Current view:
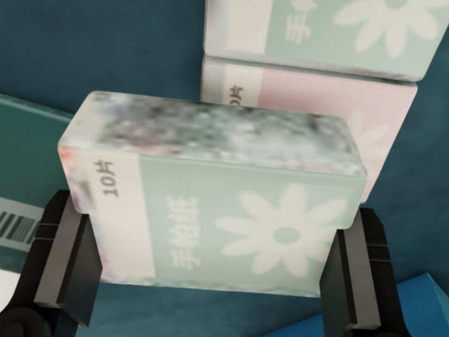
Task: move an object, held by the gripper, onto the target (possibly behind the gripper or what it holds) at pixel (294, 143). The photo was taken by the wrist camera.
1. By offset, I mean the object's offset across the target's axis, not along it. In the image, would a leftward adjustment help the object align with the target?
No
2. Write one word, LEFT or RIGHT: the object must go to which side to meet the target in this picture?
RIGHT
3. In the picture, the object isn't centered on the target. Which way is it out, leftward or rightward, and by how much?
Leftward, 26.5 mm
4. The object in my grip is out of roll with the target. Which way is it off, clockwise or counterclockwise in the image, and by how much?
Counterclockwise, by 3.7°.
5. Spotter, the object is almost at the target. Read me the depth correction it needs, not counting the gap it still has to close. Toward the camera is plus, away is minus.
-7.0 mm
